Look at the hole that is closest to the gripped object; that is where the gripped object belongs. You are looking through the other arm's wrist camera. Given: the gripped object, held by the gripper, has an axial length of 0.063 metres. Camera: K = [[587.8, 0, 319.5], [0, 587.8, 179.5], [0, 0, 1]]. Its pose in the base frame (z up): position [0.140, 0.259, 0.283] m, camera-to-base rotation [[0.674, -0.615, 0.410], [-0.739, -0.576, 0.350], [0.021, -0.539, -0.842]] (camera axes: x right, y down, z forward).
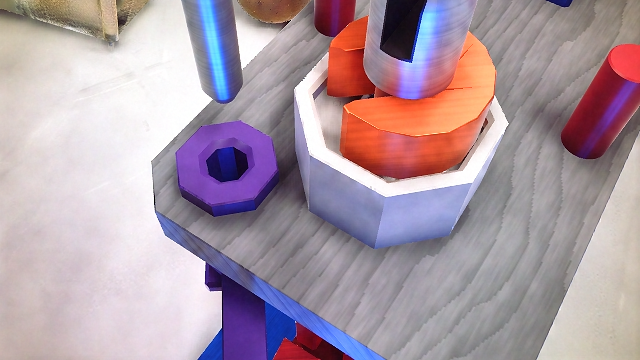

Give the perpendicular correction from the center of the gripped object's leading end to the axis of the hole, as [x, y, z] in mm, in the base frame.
[-3.9, -2.7, 0.0]
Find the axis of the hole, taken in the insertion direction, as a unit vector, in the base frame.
[0.00, 0.00, -1.00]
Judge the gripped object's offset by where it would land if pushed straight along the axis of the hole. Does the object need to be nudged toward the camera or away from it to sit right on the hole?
Toward it
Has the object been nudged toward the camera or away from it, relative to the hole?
Away from it
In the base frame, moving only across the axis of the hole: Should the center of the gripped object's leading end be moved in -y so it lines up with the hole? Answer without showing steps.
yes
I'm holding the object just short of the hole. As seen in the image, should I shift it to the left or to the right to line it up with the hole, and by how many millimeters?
To the left, 2 mm
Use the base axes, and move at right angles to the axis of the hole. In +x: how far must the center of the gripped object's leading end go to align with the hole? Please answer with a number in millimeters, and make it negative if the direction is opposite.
-4
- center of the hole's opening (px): (226, 160)
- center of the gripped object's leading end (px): (224, 95)
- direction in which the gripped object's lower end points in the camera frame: [-0.02, 0.52, 0.85]
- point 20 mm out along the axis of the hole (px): (211, 86)
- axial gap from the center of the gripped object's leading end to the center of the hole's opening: 13 mm
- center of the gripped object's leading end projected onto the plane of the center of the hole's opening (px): (232, 139)
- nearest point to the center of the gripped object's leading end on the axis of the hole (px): (217, 117)
